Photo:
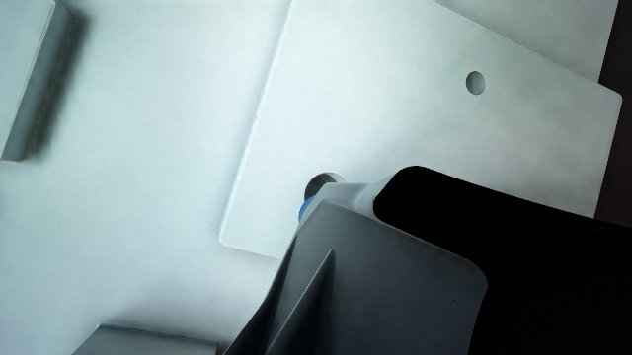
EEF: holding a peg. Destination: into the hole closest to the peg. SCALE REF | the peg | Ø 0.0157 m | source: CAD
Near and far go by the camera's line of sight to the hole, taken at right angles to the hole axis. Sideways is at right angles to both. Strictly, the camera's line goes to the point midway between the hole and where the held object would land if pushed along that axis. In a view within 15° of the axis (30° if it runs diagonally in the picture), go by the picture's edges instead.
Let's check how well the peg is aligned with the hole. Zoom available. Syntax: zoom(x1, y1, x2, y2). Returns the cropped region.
zoom(210, 120, 370, 280)
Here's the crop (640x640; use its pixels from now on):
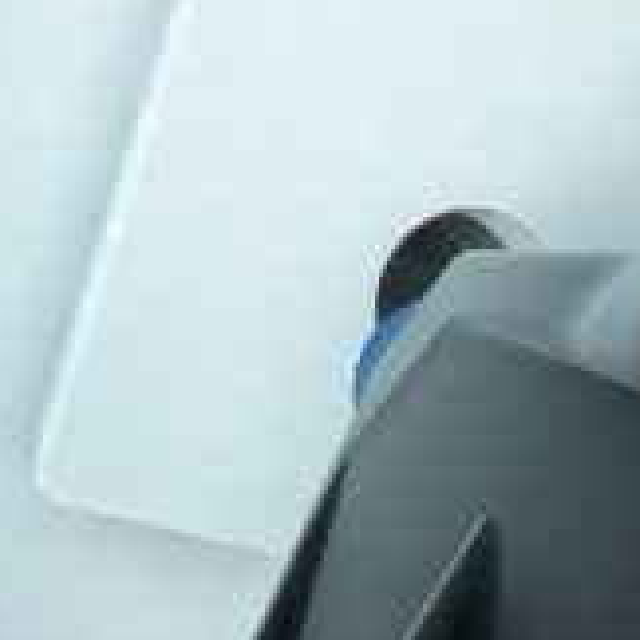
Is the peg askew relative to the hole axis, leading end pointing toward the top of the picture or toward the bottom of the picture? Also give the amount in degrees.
Down, 4°
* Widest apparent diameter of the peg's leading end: 188 px
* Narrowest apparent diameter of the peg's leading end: 178 px
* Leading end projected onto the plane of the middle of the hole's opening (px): [440, 386]
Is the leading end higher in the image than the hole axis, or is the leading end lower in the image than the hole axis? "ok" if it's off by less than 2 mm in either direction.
Lower
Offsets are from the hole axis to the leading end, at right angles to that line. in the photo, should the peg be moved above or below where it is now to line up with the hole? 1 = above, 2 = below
1
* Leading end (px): [443, 389]
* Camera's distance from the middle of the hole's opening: 9.7 cm
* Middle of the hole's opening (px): [473, 306]
